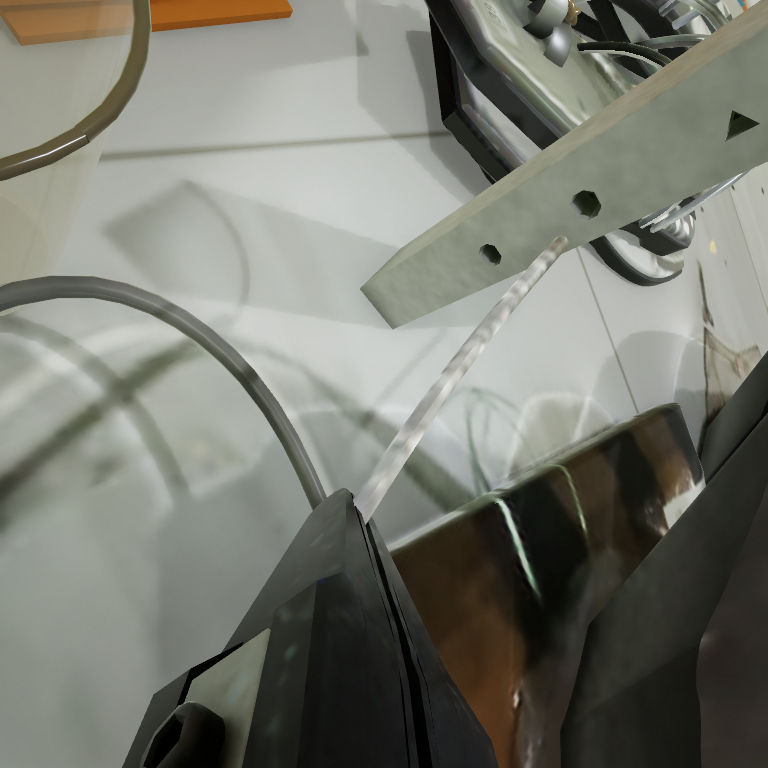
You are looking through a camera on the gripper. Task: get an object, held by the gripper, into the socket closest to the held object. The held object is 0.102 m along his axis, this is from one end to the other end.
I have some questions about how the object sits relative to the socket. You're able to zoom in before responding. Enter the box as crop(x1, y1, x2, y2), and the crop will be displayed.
crop(470, 150, 640, 320)
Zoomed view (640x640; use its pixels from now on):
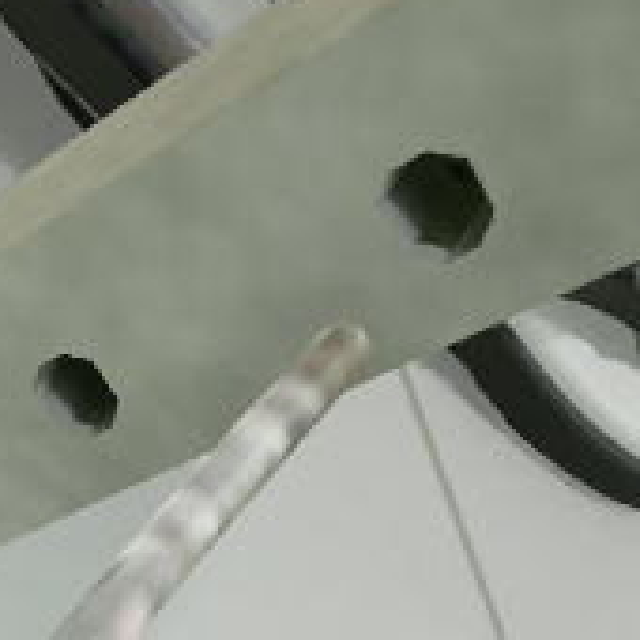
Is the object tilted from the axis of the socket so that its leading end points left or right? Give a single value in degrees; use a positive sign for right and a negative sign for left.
1
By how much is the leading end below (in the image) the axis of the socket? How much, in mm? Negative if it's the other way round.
3.5
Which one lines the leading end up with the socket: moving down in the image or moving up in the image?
up
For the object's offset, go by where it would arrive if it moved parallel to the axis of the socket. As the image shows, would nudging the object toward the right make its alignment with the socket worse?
No
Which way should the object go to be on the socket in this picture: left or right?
right
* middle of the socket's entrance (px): [435, 208]
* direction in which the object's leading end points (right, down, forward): [0.56, -0.67, 0.49]
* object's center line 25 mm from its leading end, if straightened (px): [203, 559]
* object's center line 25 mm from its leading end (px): [193, 559]
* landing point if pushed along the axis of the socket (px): [408, 251]
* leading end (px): [345, 346]
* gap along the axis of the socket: 13.2 mm
